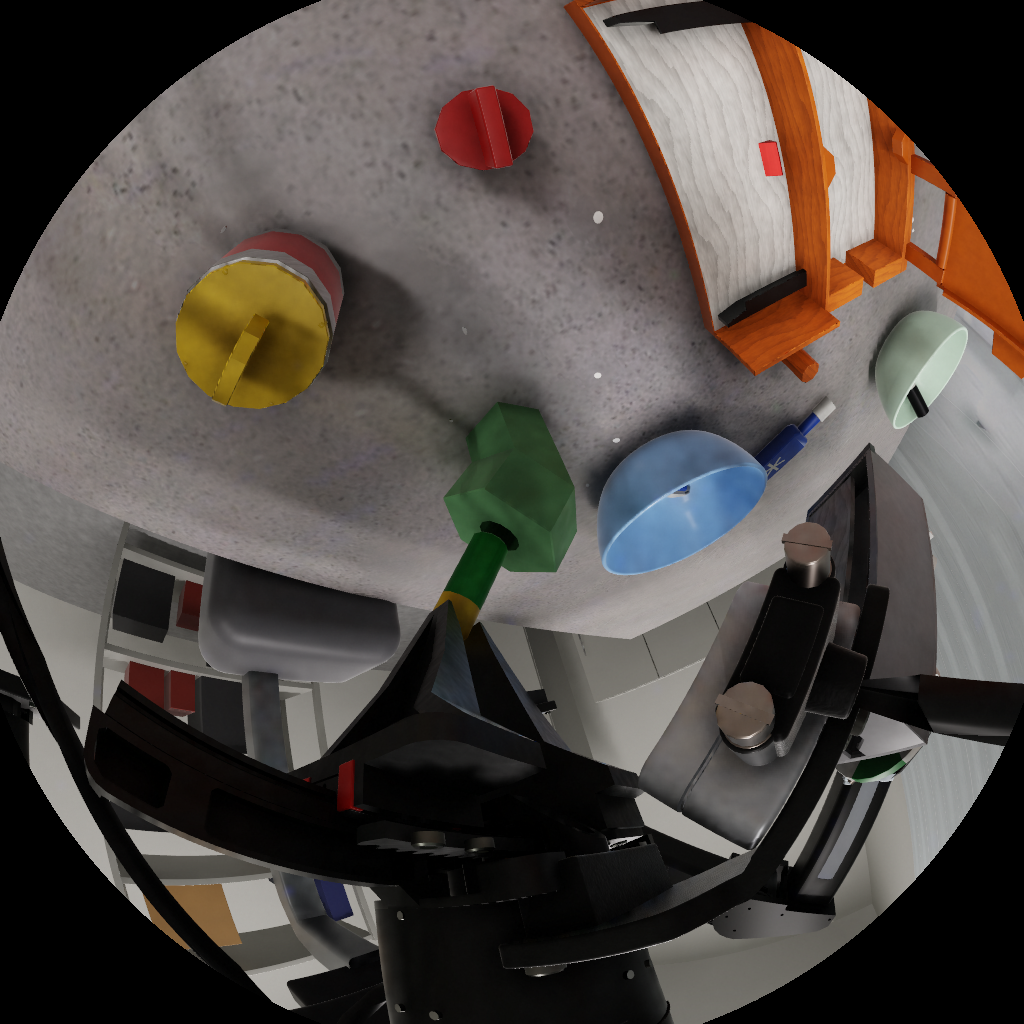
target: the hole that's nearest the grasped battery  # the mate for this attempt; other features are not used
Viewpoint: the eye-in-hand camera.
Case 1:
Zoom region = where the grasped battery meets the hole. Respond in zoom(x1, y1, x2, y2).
zoom(410, 470, 550, 610)
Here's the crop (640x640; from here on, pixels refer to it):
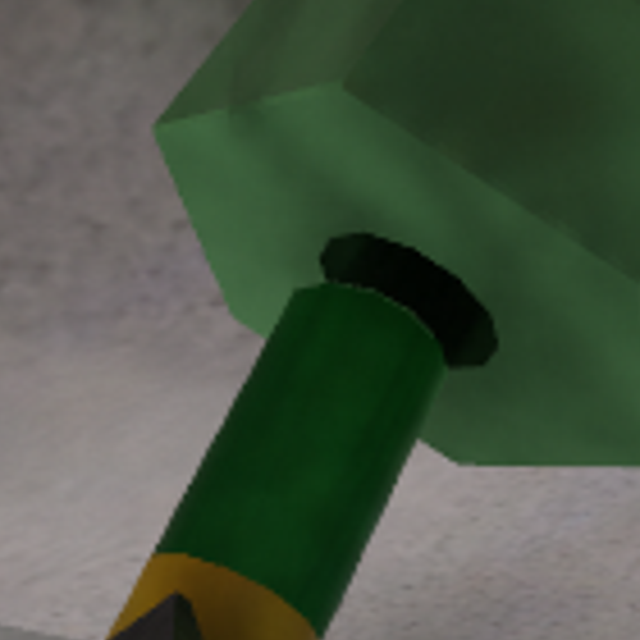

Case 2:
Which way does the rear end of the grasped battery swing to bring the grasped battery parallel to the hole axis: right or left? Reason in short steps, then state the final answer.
Leading end at [370, 332]
30 mm back along its center line: [235, 598]
If it were straight, that would be at [204, 587]
The difference has a component of 31.9 px right
At about 11.49 px/mm, that's 31.9 / 11.49 = 2.8 mm
Its rear end leans asin(2.8 / 30) = 5° that way, so its leading end points left
Final answer: left

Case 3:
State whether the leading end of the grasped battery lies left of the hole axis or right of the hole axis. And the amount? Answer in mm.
1.5 mm left

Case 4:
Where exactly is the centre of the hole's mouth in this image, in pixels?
[407, 303]

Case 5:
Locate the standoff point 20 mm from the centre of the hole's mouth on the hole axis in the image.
[302, 466]

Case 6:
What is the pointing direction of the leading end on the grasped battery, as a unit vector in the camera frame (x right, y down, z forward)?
[0.36, -0.73, 0.58]

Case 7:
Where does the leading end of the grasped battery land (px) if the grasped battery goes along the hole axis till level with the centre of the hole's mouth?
[395, 294]
